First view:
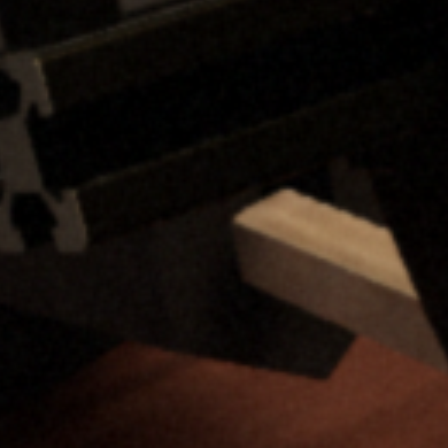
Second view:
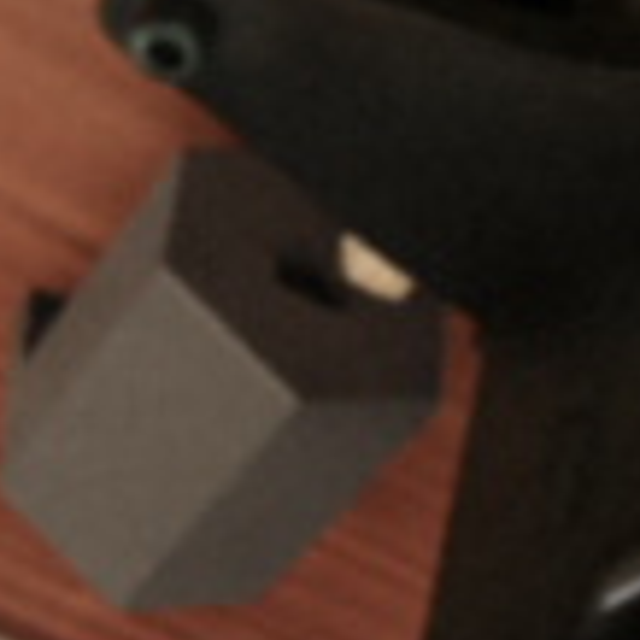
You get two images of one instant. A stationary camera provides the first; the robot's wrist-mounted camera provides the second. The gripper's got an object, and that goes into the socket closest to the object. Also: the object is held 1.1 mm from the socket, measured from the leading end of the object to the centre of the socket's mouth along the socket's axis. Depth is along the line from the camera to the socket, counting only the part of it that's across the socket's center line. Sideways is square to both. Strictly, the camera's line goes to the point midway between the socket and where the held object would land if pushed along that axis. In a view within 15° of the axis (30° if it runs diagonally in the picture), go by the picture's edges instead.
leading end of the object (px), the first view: [261, 233]
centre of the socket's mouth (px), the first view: [295, 183]
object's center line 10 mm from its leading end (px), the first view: [340, 266]
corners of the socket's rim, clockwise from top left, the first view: [253, 155], [321, 125], [336, 210], [269, 242]
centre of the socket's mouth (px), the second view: [312, 271]
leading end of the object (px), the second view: [367, 272]
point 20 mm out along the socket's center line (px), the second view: [422, 139]
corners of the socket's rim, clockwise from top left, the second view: [281, 229], [349, 262], [344, 314], [275, 281]
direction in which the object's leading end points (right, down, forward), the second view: [-0.63, 0.67, 0.40]
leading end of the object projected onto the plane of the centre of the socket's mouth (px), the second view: [361, 279]
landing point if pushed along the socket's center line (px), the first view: [252, 231]
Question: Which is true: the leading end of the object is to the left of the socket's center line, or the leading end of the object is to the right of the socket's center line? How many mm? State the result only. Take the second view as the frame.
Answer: 4.1 mm right
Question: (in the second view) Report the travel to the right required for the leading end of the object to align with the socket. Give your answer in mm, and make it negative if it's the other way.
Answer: -4.1
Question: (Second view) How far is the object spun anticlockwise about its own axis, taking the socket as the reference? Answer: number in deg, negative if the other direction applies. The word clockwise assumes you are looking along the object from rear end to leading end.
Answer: 5
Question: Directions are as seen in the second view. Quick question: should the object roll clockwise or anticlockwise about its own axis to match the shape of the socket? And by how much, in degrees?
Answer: 5° clockwise
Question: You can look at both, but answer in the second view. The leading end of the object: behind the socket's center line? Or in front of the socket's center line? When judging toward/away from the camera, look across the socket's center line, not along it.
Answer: behind
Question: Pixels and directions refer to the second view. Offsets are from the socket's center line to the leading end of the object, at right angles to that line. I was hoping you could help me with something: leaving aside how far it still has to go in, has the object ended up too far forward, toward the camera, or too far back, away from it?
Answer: back
